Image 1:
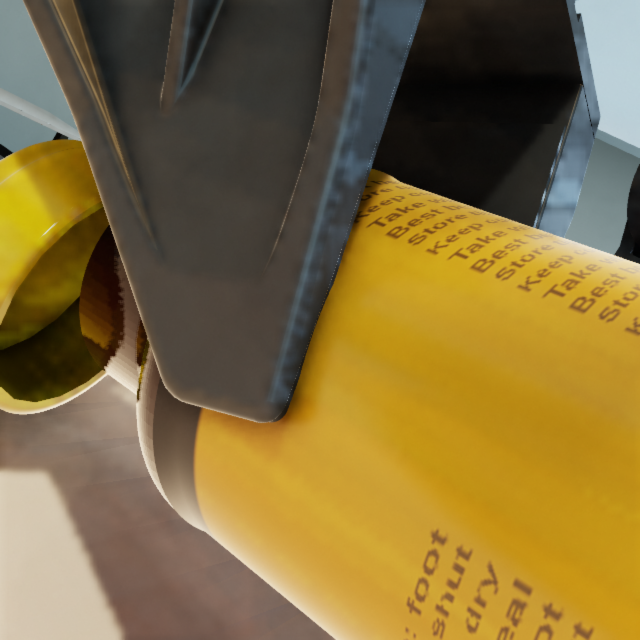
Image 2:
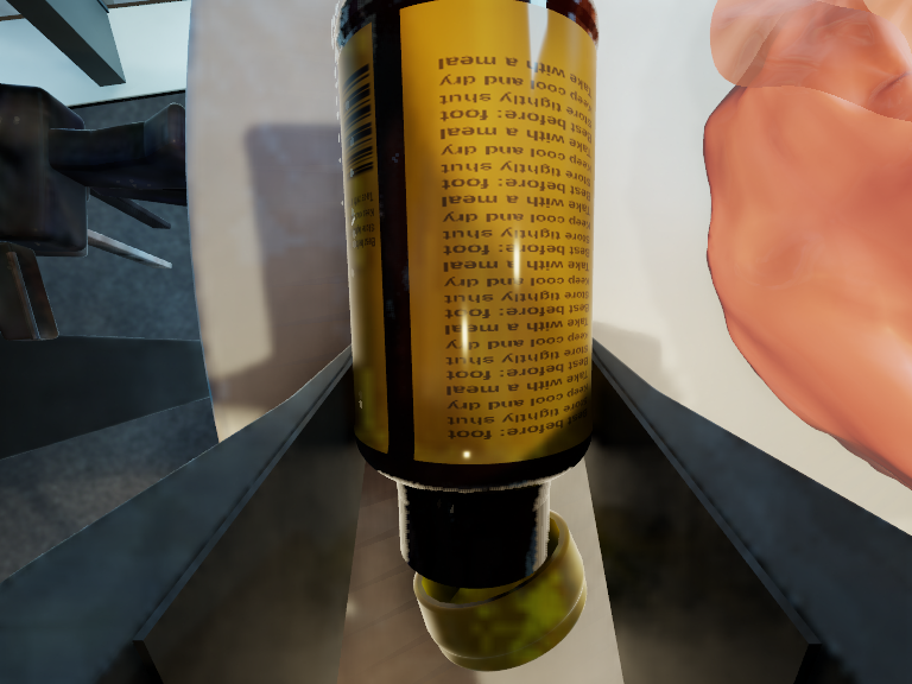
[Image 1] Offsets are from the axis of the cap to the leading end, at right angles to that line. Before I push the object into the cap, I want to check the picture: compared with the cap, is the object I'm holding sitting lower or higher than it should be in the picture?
higher
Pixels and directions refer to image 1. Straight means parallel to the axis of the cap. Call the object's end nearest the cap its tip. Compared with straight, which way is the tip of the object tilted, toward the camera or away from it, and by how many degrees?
Away from the camera, 20°
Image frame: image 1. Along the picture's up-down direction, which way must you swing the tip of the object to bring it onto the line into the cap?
Upward
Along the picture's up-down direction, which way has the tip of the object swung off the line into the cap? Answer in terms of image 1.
Downward
